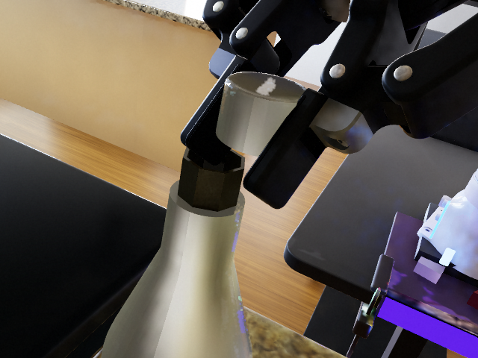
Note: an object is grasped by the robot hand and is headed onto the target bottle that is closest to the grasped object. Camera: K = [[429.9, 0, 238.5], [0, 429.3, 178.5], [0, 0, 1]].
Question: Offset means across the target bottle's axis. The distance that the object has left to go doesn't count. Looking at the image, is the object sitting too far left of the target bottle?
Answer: No

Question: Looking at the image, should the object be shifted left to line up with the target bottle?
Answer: Yes

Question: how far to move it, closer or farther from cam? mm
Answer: farther, 6 mm

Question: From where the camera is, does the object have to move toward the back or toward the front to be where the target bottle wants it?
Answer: back
